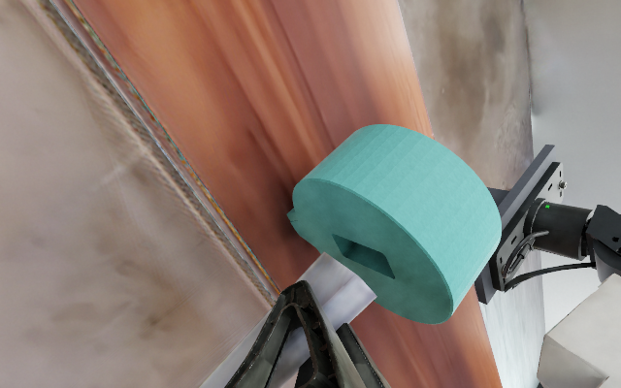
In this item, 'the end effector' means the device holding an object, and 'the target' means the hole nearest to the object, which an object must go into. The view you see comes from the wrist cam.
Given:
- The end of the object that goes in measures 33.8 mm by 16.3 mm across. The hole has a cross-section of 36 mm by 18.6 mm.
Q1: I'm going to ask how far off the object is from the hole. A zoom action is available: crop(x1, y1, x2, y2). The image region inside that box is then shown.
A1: crop(280, 188, 480, 388)
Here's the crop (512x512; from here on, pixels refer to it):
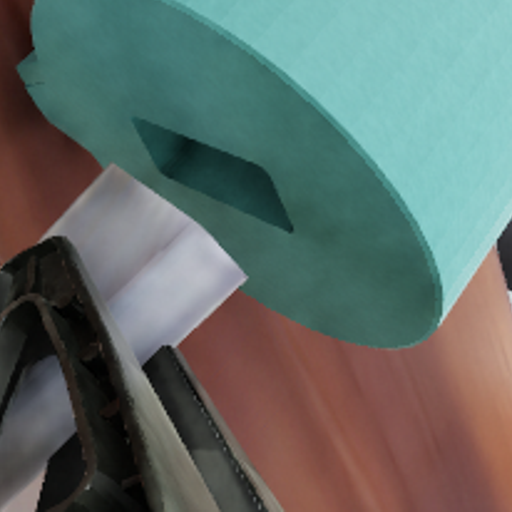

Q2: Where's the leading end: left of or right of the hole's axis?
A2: Right

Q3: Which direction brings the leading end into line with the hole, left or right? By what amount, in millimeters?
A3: 0.9 mm left

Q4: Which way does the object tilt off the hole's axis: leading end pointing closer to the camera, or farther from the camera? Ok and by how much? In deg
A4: 13 deg closer

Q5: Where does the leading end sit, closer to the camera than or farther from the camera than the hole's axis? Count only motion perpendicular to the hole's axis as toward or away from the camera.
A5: Closer

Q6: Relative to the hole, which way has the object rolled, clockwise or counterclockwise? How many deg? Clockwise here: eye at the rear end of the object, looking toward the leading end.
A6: 9 deg counterclockwise

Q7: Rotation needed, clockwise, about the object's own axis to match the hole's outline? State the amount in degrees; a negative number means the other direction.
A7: 9
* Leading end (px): x=175, y=216
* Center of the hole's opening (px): x=207, y=171
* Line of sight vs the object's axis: 84 deg
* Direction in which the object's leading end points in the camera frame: [0.69, -0.70, 0.18]
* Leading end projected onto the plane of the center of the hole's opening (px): x=214, y=170
